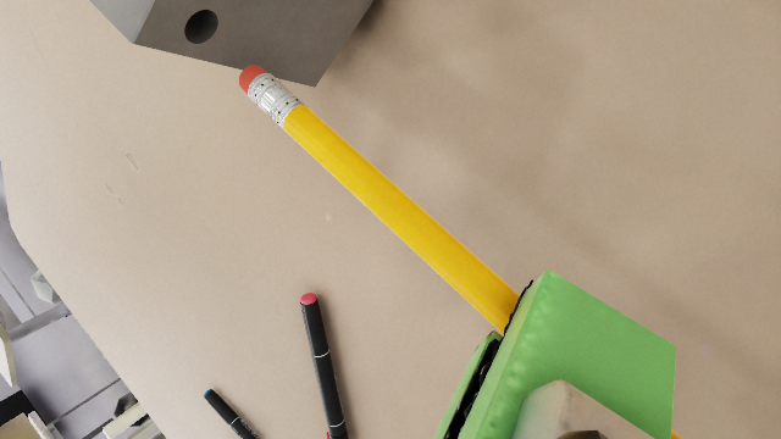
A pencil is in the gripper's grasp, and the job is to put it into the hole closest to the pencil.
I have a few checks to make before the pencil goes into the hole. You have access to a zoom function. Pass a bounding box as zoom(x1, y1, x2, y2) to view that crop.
zoom(160, 0, 380, 220)
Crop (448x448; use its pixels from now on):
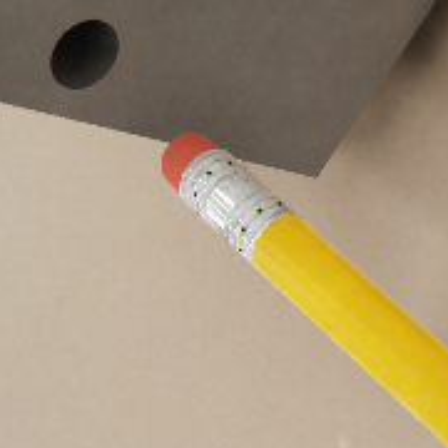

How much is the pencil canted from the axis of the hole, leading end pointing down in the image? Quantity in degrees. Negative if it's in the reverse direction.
1

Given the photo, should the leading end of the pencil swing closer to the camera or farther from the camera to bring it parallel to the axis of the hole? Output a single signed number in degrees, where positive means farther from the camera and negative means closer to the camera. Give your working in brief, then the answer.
Leading end at (182, 156)
30 mm back along its center line: (362, 319)
If it were straight, that would be at (367, 335)
The difference has a component of 12.5 px closer to the camera
At about 3.36 px/mm, that's 12.5 / 3.36 = 3.7 mm
Its tail end leans asin(3.7 / 30) = 7° that way, so its leading end points farther from the camera
=> -7

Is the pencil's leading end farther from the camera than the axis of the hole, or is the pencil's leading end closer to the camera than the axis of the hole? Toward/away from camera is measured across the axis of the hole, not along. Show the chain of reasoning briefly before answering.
Leading end at (182, 156), hole at (85, 55)
Gap along the axis ≈ 13.3 mm
Pushed straight in, it lands at (106, 82)
Its miss has a component of 34.1 px farther from the camera
Scale that way ≈ 6.6 px/mm
Offset = 34.1 / 6.6 = 5.2 mm
=> Farther

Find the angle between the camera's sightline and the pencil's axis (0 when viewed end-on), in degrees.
49°
